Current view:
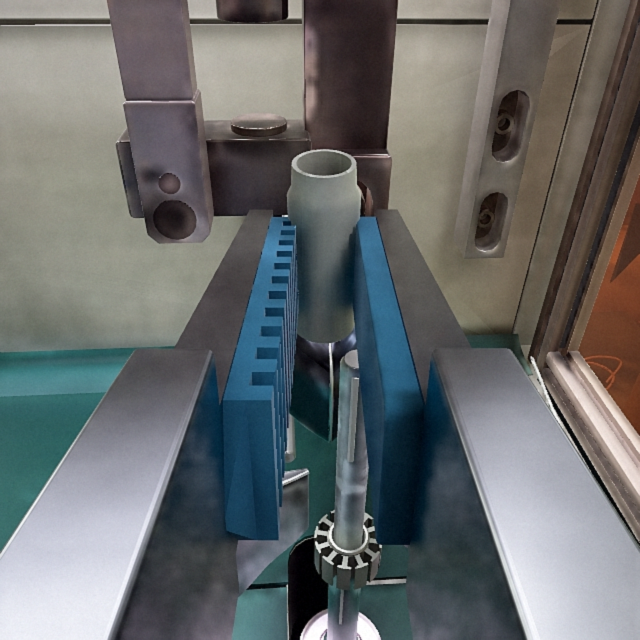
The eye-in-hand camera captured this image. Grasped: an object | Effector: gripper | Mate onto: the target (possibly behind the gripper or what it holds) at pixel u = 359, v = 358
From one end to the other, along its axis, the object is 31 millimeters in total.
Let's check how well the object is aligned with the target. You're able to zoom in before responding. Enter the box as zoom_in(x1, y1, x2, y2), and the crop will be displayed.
zoom_in(180, 170, 470, 460)
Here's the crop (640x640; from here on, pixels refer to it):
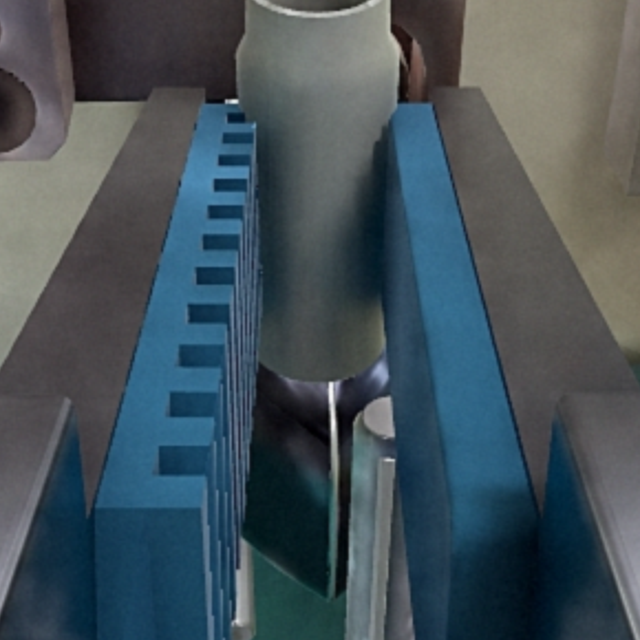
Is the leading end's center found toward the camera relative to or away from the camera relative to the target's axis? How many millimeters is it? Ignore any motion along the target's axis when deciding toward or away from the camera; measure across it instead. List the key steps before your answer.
Leading end at (317, 340), target at (395, 416)
Gap along the axis ≈ 11.5 mm
Pushed straight on, it lands at (315, 449)
Its miss has a component of 35.9 px toward the camera
Scale that way ≈ 7.36 px/mm
Offset = 35.9 / 7.36 = 4.9 mm
Answer: 4.9 mm toward
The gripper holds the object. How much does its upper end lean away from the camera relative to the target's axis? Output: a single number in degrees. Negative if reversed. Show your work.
Leading end at (317, 340)
20 mm back along its center line: (317, 125)
If it were straight, that would be at (320, 112)
The difference has a component of 12.1 px toward the camera
At about 6.22 px/mm, that's 12.1 / 6.22 = 1.9 mm
Its upper end leans asin(1.9 / 20) = 5° that way, so its leading end points away from the camera
Answer: -5
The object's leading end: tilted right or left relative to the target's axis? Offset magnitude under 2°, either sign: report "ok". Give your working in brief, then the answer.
Leading end at (317, 340)
20 mm back along its center line: (317, 125)
If it were straight, that would be at (320, 112)
The difference has a component of 1.8 px left
At about 14.15 px/mm, that's 1.8 / 14.15 = 0.1 mm
Its upper end leans asin(0.1 / 20) = 0° that way
Answer: ok
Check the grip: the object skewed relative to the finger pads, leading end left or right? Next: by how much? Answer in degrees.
0°
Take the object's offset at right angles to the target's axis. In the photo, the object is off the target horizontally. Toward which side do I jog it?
The right side
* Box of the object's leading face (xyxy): [248, 297, 385, 387]
